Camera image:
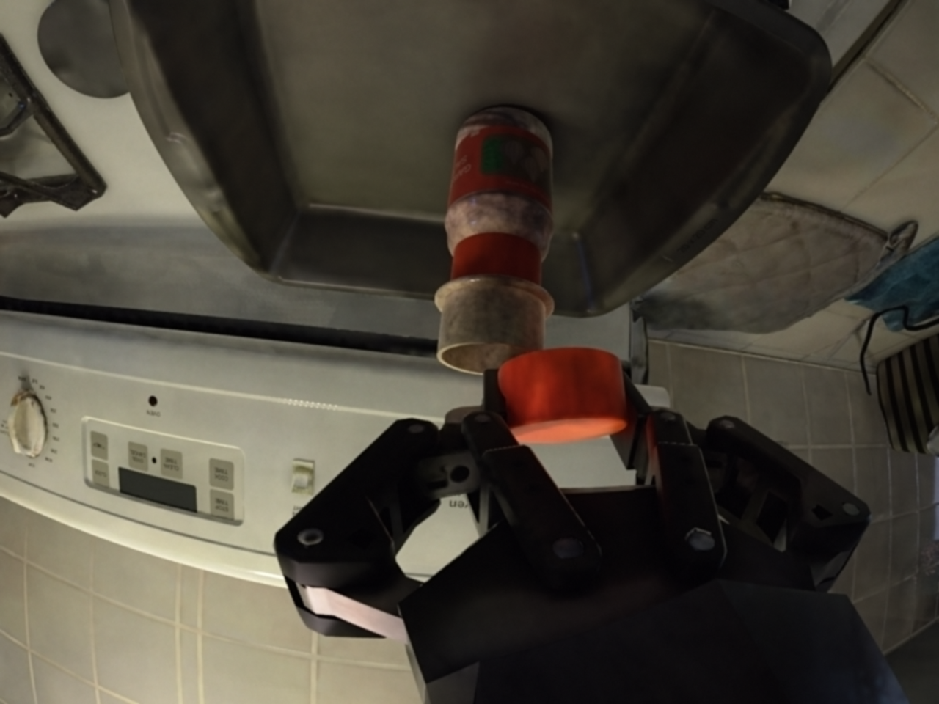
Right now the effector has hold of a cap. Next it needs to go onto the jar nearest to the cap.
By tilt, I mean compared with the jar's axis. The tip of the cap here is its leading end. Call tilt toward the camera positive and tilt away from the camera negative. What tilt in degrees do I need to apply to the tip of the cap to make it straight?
+1.6°
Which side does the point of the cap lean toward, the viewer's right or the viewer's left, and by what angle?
The viewer's left, 5.1°
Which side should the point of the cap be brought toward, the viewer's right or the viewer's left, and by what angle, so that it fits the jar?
The viewer's right, 5.1°
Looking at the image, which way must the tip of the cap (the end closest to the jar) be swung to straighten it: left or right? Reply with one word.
right
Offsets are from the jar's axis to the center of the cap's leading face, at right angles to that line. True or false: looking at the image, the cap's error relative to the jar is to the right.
True
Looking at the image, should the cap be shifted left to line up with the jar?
Yes
